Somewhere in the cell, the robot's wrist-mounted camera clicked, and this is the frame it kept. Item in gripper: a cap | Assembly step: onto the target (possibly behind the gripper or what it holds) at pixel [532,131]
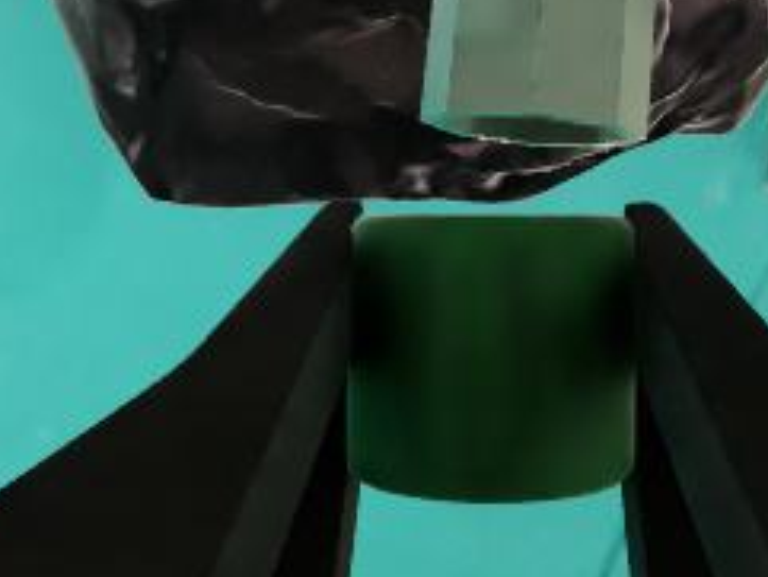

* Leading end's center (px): [492, 214]
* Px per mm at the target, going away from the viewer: 1.8
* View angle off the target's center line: 82°
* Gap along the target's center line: 6.8 mm
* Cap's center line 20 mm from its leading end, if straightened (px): [467, 458]
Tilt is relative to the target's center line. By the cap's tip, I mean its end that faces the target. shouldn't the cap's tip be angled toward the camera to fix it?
no
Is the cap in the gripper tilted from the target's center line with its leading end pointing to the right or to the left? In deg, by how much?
Left, 5°
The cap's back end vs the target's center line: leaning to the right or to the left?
Right
